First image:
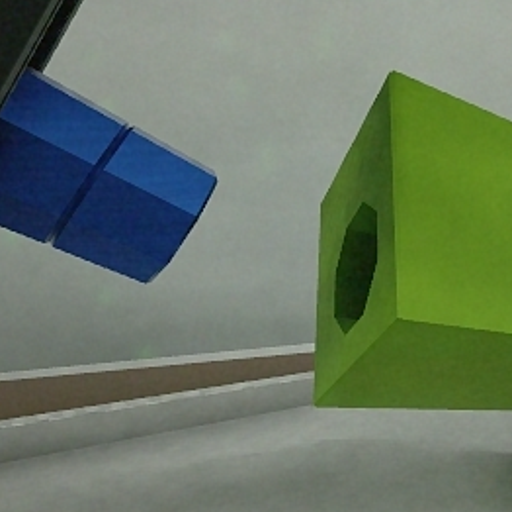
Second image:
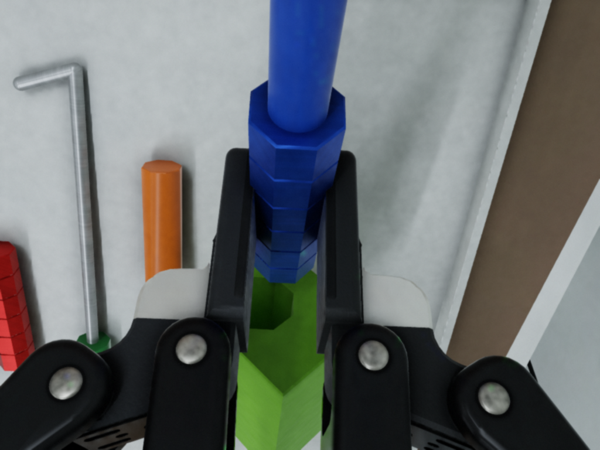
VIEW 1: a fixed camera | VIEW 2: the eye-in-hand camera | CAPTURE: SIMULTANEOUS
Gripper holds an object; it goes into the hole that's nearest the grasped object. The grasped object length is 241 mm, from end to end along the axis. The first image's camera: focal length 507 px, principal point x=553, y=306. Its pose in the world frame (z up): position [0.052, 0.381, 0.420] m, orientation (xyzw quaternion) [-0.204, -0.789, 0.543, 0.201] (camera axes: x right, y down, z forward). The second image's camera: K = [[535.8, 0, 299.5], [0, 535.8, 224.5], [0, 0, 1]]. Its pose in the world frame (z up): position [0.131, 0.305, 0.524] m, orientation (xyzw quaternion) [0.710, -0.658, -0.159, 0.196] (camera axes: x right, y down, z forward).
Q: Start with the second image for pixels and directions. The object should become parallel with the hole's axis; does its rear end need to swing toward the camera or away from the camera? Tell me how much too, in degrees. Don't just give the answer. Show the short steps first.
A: If it were straight, the object would be seen about 43° from end-on
It's seen about 24° from end-on
Its rear end leans 43 - 24 = 19° toward the camera, so its leading end points away from the camera
Final answer: 19° away
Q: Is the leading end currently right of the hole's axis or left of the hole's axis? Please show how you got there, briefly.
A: Leading end at x=283, y=255, hole at x=261, y=302
Gap along the axis ≈ 20.7 mm
Pushed straight in, it lands at x=278, y=303
Its miss has a component of 17.3 px right
Scale that way ≈ 3.43 px/mm
Offset = 17.3 / 3.43 = 5.0 mm
Final answer: right
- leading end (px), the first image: x=184, y=226
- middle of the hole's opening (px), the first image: x=354, y=267
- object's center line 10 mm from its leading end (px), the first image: x=91, y=182
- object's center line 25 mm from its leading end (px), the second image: x=287, y=209
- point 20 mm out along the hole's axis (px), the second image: x=264, y=255
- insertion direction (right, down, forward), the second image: [-0.09, 0.72, 0.69]
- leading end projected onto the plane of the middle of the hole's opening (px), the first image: x=346, y=257
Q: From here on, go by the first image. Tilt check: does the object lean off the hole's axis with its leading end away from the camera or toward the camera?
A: away
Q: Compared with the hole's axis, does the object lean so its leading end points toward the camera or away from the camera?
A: away
